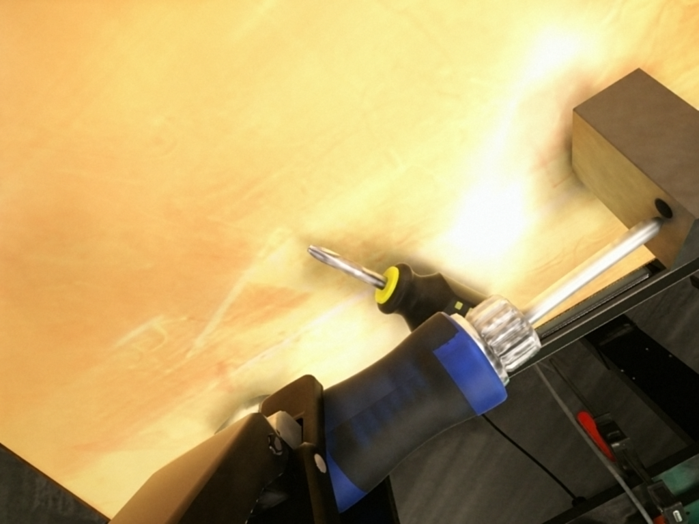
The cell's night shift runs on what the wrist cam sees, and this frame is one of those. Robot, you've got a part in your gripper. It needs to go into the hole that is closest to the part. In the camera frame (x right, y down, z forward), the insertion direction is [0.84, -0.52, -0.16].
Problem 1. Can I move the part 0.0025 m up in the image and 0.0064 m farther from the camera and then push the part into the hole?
Not yet. That move goes the wrong way. Tilt the part's rear end 6 degrees up in the image and 7 degrees farther from the camera, pivoting on its leading end. Shift the part 0.0025 m up in the image and 0.0064 m closer to the camera. Then push it straight in.
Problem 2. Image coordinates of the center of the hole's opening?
(663, 209)
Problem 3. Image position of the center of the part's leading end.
(659, 220)
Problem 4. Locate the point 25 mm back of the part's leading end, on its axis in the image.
(598, 263)
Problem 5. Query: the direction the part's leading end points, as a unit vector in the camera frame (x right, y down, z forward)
[0.82, -0.58, -0.02]
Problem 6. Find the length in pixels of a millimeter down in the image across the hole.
3.2
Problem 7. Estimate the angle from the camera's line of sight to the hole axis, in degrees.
66
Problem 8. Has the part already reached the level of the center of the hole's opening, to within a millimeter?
Yes
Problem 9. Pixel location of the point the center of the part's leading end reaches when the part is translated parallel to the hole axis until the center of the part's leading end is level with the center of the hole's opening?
(660, 219)
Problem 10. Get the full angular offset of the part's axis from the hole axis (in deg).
9
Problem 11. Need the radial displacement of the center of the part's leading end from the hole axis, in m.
0.0069
